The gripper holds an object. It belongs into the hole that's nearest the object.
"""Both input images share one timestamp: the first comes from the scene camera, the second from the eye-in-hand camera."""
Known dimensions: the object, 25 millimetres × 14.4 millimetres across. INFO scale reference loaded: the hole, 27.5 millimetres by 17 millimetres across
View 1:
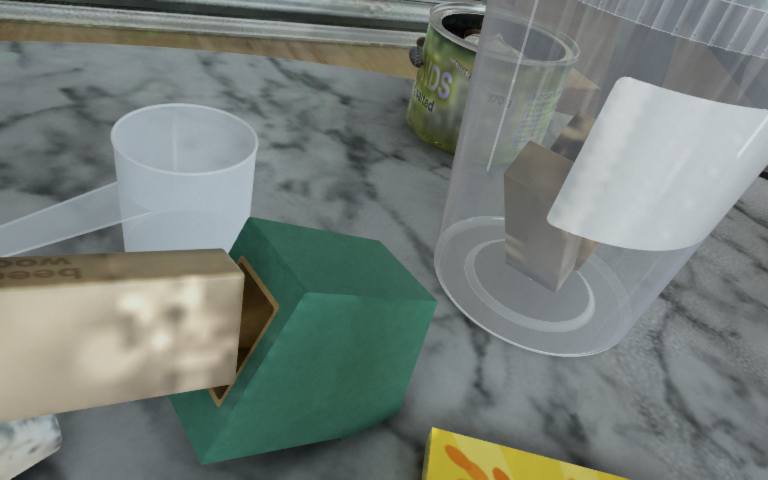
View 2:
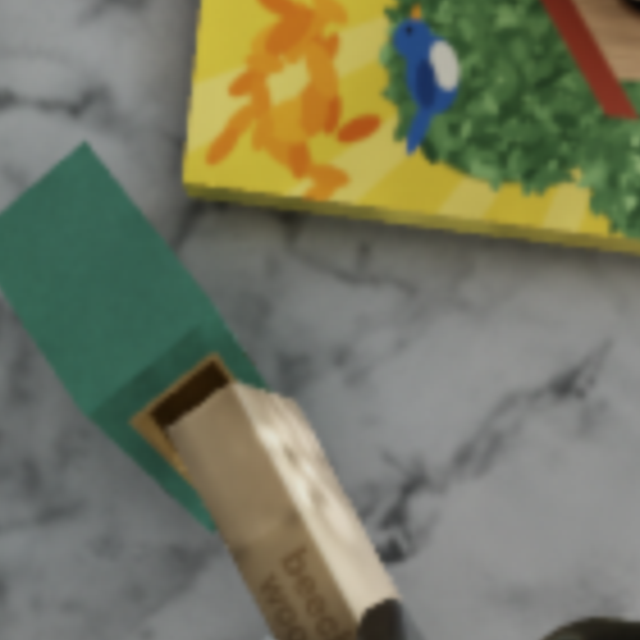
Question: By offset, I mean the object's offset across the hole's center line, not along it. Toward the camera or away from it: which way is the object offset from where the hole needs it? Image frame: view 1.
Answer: Toward
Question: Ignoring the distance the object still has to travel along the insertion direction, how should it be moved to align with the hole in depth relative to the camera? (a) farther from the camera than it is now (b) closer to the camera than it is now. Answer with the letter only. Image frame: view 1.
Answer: a
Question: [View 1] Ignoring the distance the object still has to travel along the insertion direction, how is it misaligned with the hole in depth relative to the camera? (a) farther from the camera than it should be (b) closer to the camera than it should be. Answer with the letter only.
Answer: b
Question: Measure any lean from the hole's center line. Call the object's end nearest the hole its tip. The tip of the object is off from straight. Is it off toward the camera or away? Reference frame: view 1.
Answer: toward
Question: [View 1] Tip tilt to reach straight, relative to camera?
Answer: 19° away from the camera.
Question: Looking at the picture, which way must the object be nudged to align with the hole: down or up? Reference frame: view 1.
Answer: Down
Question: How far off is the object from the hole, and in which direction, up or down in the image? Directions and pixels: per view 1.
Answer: 3 mm up
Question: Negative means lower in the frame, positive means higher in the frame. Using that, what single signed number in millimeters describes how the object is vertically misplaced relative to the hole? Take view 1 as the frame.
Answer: +3 mm
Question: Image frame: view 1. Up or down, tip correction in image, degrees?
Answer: Down 7°
